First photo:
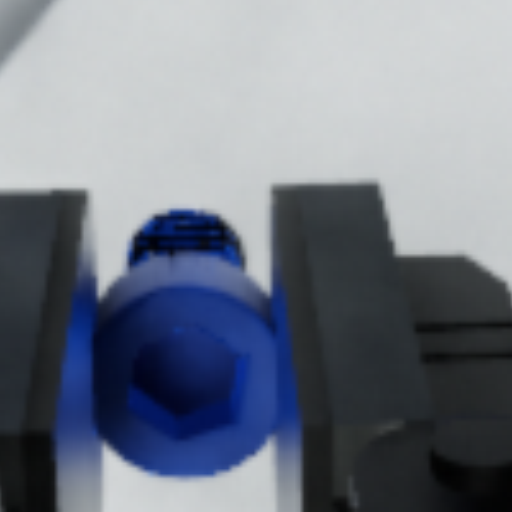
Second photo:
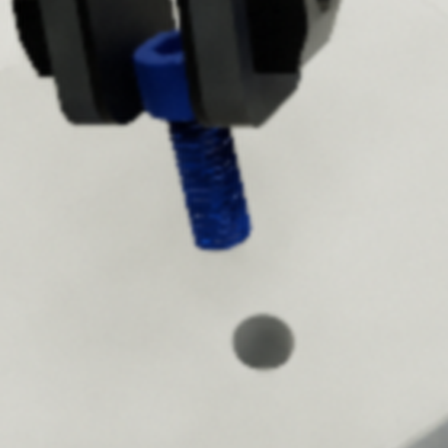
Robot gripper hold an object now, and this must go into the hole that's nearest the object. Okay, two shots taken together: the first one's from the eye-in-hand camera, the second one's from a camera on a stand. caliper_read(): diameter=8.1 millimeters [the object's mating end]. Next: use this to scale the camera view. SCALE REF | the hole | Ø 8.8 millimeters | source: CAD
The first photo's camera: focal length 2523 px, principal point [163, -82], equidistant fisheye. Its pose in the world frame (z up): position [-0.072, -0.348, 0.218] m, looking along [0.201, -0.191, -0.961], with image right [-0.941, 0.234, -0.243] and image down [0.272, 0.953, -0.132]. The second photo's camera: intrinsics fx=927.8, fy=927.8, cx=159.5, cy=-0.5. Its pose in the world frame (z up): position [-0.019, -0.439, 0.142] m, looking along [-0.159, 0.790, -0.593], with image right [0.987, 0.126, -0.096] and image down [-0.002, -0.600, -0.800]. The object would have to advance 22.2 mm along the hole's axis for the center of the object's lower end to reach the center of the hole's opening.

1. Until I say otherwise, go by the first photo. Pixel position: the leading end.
[182, 262]
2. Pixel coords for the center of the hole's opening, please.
[189, 263]
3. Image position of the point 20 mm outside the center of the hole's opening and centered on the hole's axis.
[125, 263]
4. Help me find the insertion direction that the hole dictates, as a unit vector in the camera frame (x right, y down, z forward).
[0.24, 0.13, 0.96]
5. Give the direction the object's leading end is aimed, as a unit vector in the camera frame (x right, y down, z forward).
[0.00, -0.13, 0.99]
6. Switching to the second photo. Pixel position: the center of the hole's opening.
[263, 341]
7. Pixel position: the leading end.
[223, 236]
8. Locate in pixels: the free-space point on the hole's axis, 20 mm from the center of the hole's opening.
[258, 254]
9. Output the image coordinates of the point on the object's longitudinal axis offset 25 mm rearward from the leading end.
[185, 65]
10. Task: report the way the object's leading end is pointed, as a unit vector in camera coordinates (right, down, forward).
[0.21, 0.94, 0.28]
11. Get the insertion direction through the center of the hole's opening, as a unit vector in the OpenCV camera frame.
[0.10, 0.80, 0.59]
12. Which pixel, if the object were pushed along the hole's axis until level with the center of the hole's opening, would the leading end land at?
[231, 333]
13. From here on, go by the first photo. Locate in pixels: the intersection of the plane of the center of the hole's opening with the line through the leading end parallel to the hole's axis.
[248, 262]
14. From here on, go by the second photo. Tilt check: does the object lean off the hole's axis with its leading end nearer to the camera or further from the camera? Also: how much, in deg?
Nearer, 20°
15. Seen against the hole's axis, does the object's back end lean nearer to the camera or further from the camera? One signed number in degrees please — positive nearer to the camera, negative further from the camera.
-20
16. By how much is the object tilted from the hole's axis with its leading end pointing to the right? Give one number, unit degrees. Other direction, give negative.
+7
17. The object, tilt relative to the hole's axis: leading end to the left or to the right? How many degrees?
Right, 7°
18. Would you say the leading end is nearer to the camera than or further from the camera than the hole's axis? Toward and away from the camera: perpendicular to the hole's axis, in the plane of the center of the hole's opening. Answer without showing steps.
Further
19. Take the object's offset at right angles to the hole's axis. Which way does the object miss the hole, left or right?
left
